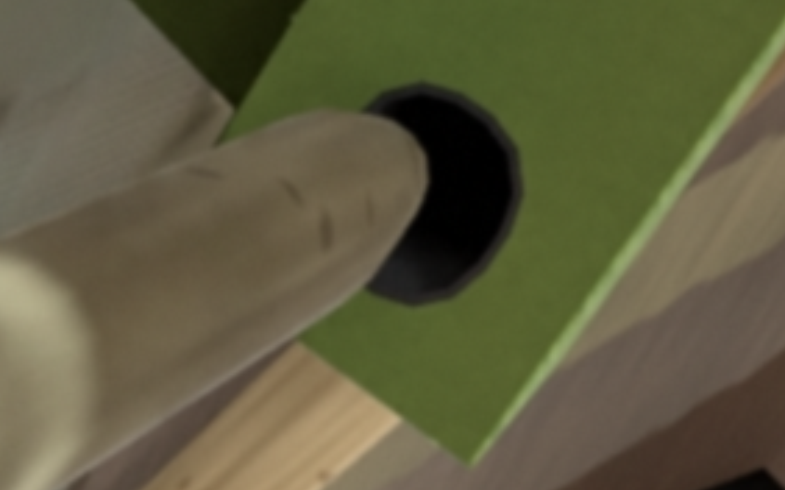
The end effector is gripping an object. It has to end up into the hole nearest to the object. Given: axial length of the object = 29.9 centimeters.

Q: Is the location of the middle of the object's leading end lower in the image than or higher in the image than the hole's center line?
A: higher
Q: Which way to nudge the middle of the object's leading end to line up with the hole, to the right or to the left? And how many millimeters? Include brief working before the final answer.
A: Leading end at (361, 185), hole at (417, 195)
Gap along the axis ≈ 3.7 mm
Pushed straight in, it lands at (373, 176)
Its miss has a component of 44.9 px to the left
Scale that way ≈ 8.93 px/mm
Offset = 44.9 / 8.93 = 5.0 mm
=> 5.0 mm right
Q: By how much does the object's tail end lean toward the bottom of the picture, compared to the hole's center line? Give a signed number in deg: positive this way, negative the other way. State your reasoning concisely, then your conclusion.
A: Leading end at (361, 185)
50 mm back along its center line: (221, 263)
If it were straight, that would be at (178, 332)
The difference has a component of 73.1 px toward the top of the picture
At about 10.44 px/mm, that's 73.1 / 10.44 = 7.0 mm
Its tail end leans asin(7.0 / 50) = 8° that way, so its leading end points toward the bottom of the picture
=> -8
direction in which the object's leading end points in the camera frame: [0.36, -0.11, 0.93]
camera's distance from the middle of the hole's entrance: 29.4 cm
